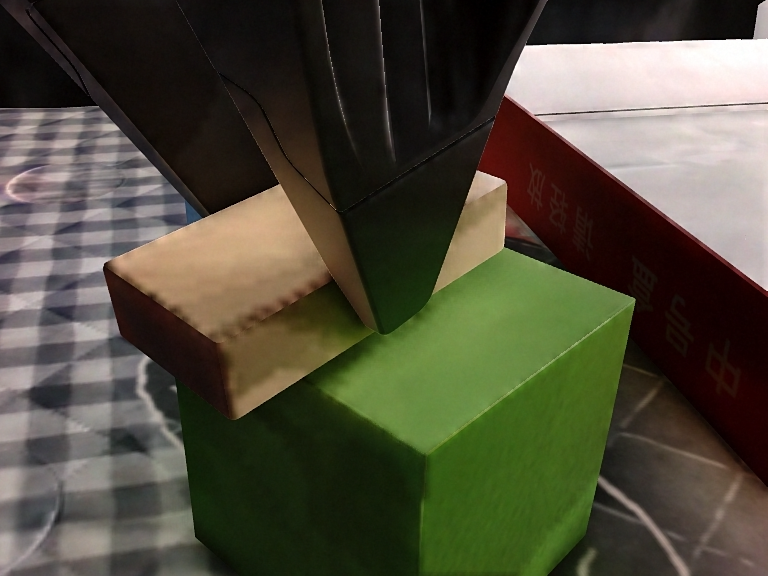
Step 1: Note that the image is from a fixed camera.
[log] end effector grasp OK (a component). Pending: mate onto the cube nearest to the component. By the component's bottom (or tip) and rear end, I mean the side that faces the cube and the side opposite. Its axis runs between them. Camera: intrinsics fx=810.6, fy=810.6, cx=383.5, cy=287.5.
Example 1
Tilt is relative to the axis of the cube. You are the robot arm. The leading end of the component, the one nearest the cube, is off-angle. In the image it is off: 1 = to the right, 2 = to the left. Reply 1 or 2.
1

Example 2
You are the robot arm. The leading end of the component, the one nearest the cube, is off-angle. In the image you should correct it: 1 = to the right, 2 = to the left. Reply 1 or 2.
2

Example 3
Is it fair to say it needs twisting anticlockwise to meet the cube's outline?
Yes

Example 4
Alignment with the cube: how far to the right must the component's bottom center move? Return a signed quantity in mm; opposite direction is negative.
13.6

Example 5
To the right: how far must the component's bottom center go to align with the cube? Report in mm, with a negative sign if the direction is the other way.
13.6

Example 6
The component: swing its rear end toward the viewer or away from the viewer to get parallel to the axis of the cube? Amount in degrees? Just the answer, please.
4° away

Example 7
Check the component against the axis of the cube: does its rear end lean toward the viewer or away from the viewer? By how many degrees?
4° toward

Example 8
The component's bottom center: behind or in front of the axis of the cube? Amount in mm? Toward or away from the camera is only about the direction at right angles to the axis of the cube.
6.7 mm in front

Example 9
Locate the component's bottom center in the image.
(325, 290)

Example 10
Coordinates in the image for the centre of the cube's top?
(403, 294)

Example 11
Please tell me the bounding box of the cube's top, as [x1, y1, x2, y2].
[161, 197, 638, 457]

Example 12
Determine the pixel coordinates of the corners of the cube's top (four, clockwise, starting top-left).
(161, 292), (390, 197), (638, 296), (425, 457)

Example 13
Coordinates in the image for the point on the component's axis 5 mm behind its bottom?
(322, 265)

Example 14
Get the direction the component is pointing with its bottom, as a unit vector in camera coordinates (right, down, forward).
[0.03, 0.83, 0.56]

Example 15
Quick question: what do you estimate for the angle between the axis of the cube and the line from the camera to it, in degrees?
60

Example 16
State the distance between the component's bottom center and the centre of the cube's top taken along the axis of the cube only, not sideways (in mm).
4.4

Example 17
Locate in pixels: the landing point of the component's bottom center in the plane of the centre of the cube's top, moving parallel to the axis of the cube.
(325, 312)
